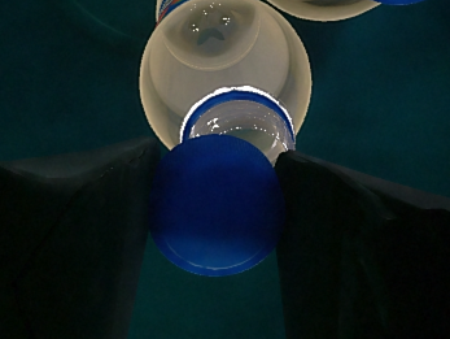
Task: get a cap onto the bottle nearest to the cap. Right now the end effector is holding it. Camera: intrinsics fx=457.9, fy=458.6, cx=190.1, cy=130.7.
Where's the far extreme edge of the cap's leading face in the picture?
[224, 246]

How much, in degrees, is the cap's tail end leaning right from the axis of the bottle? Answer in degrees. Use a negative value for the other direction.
0

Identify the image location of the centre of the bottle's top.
[244, 169]

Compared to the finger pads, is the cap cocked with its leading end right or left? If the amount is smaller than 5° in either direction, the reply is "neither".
neither

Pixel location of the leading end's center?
[214, 193]

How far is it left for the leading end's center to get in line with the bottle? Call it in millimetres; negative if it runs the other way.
-8.1

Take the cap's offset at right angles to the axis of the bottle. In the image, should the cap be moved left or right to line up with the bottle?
Right

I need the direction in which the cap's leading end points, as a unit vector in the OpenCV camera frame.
[0.01, -0.36, 0.93]

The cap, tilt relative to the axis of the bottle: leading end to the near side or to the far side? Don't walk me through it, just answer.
Far side

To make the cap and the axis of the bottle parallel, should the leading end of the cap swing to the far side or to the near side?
Near side

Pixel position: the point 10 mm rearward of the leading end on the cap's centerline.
[216, 215]

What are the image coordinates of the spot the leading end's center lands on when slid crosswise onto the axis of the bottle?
[246, 181]

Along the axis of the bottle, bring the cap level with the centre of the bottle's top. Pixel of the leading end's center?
[212, 180]

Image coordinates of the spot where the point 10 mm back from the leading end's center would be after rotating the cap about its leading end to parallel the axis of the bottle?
[216, 218]

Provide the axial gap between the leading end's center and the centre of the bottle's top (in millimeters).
5.7

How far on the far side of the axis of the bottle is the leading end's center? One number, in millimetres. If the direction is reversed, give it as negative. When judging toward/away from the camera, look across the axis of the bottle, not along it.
1.7

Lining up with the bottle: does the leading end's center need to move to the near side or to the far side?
Near side
